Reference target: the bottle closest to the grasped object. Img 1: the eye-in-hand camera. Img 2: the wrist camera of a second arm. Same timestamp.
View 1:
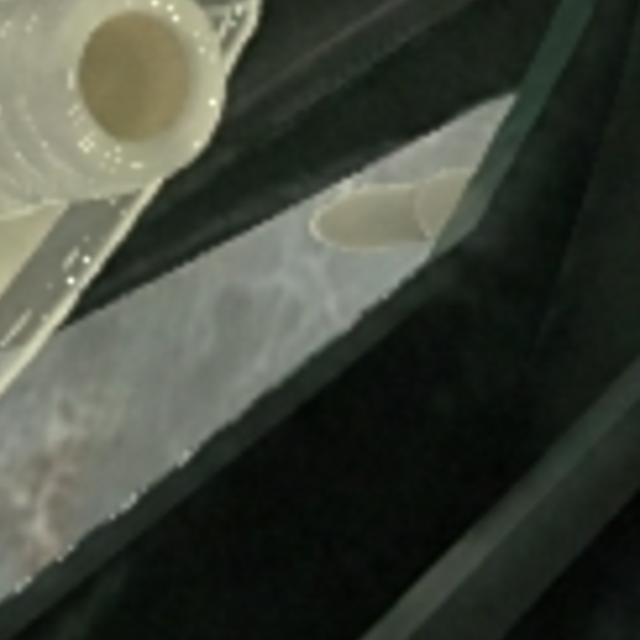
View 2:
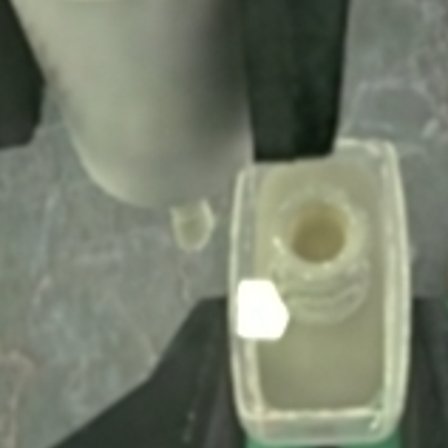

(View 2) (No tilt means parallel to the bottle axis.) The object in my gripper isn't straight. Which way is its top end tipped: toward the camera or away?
Away from the camera.
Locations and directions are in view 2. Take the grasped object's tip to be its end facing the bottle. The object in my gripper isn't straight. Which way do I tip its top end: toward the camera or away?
Toward the camera.
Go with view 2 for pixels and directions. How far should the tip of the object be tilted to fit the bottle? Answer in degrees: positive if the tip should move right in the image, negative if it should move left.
+3°
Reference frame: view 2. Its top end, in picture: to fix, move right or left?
left
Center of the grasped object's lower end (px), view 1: (329, 224)
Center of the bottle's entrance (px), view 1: (139, 76)
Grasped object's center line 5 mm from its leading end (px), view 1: (384, 217)
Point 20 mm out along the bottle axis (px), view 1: (385, 19)
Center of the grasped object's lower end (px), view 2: (197, 240)
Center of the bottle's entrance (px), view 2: (317, 231)
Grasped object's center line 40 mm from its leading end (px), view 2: (147, 42)
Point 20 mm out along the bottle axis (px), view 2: (312, 162)
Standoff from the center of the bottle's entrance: 2 mm
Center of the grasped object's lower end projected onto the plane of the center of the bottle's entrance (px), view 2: (199, 244)
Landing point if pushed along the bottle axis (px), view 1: (311, 226)
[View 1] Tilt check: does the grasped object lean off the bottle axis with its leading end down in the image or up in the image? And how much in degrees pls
0°
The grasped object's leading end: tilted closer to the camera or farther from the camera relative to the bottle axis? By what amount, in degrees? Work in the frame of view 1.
Farther, 4°
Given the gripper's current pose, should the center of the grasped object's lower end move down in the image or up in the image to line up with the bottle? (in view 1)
Up
